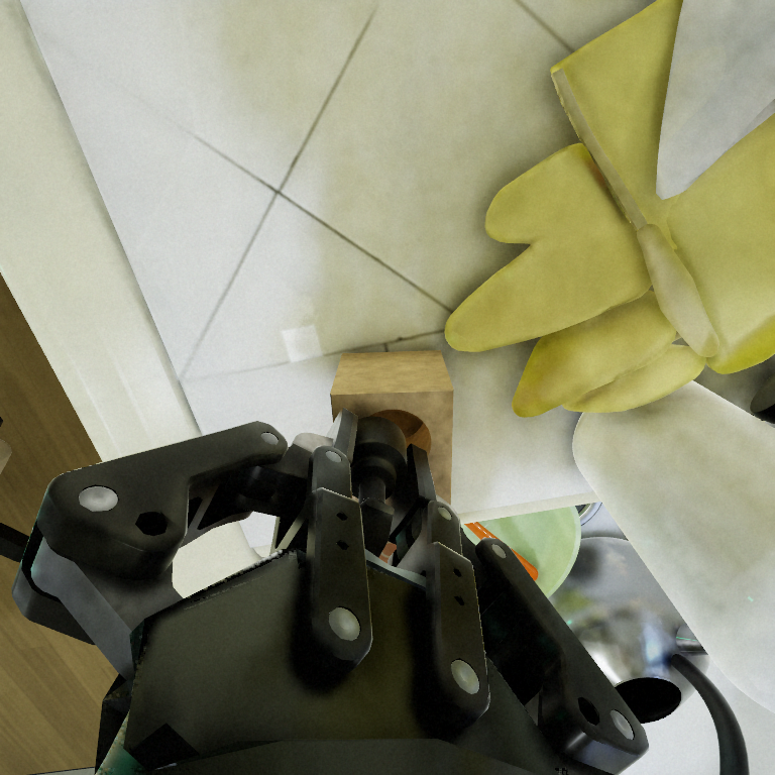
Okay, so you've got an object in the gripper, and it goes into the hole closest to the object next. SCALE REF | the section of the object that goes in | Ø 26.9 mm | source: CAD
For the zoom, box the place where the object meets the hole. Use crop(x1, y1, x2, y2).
crop(220, 370, 480, 630)
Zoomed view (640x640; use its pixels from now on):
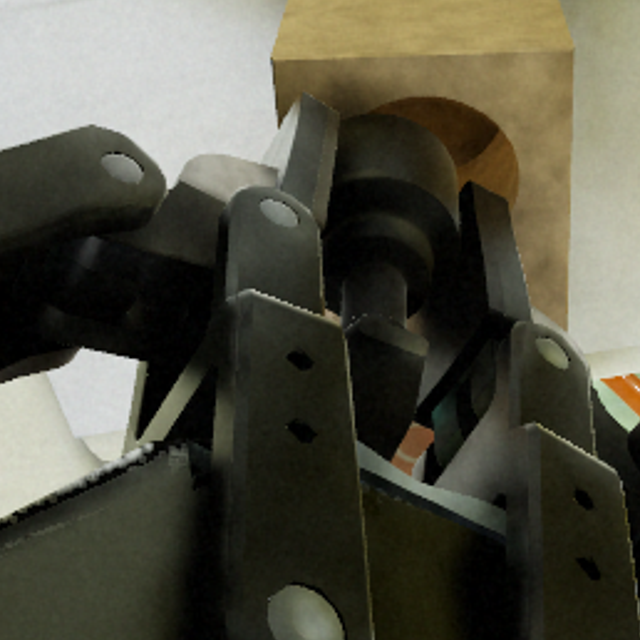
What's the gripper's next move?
Tilt the object's back end 3° away from the camera, pivoting on its leading end. Shift the object 8.0 mm right. Then slide it straight in.
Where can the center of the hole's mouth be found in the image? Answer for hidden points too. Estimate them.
[424, 180]
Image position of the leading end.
[377, 184]
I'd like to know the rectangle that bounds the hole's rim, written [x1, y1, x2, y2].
[330, 96, 519, 259]
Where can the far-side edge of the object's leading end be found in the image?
[376, 253]
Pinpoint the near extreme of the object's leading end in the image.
[378, 110]
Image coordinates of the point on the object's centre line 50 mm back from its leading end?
[365, 375]
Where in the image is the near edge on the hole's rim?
[427, 95]
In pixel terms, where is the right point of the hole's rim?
[519, 183]
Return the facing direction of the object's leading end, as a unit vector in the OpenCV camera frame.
[0.00, -0.35, 0.94]
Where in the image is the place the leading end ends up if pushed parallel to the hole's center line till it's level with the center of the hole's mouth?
[378, 177]
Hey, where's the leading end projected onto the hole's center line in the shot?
[424, 187]
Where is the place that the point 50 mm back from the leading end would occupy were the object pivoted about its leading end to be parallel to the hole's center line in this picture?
[364, 391]
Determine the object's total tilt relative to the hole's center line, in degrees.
3°
